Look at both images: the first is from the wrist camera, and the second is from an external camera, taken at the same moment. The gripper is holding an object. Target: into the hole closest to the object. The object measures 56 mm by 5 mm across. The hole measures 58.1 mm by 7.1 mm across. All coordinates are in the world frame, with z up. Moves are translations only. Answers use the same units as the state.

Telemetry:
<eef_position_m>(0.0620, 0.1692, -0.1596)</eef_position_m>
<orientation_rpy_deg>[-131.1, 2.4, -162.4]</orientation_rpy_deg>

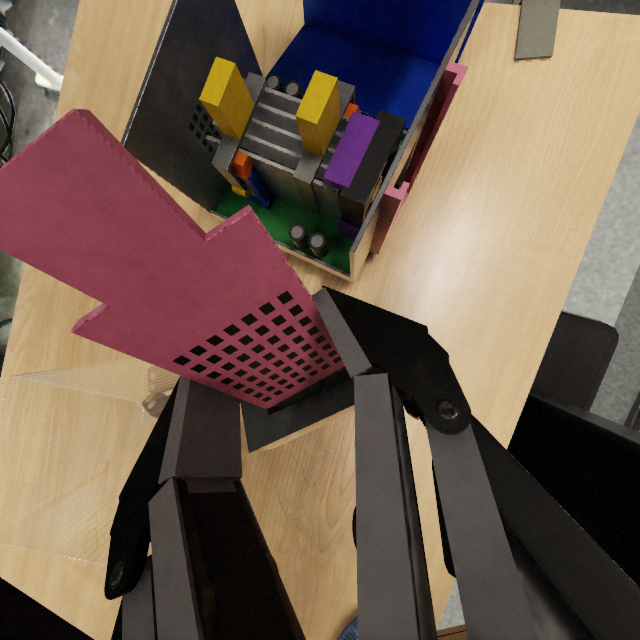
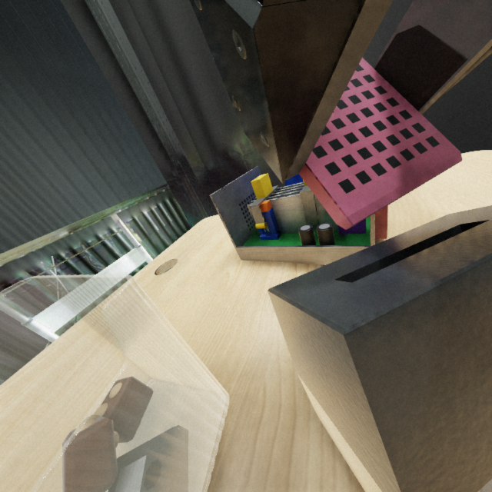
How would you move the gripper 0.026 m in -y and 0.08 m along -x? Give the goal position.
(-0.0180, 0.1432, -0.1596)
